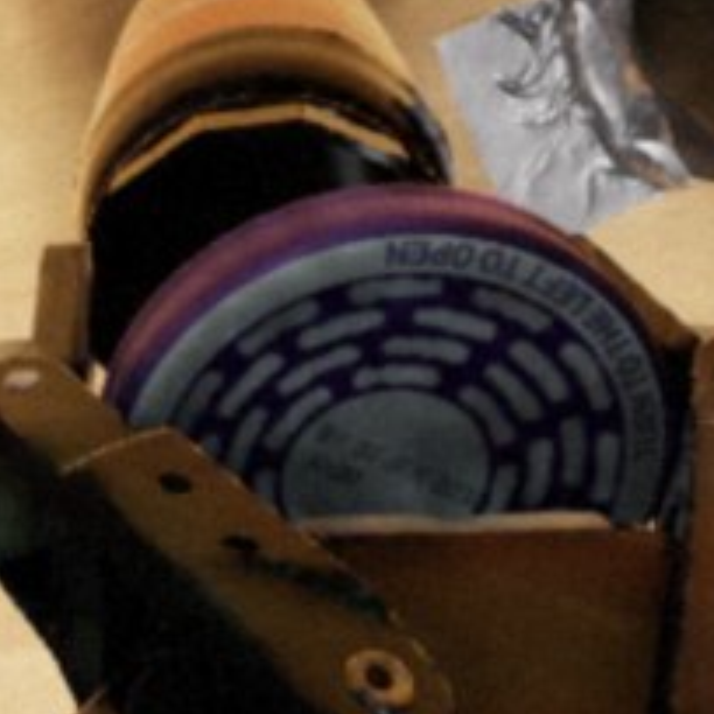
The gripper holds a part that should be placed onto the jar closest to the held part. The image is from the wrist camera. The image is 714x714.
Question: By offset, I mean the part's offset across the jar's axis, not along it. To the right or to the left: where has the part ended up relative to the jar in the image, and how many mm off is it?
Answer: To the right, 10 mm
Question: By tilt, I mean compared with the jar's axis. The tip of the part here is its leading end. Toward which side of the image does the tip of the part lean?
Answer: Left
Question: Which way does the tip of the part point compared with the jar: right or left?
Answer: Left
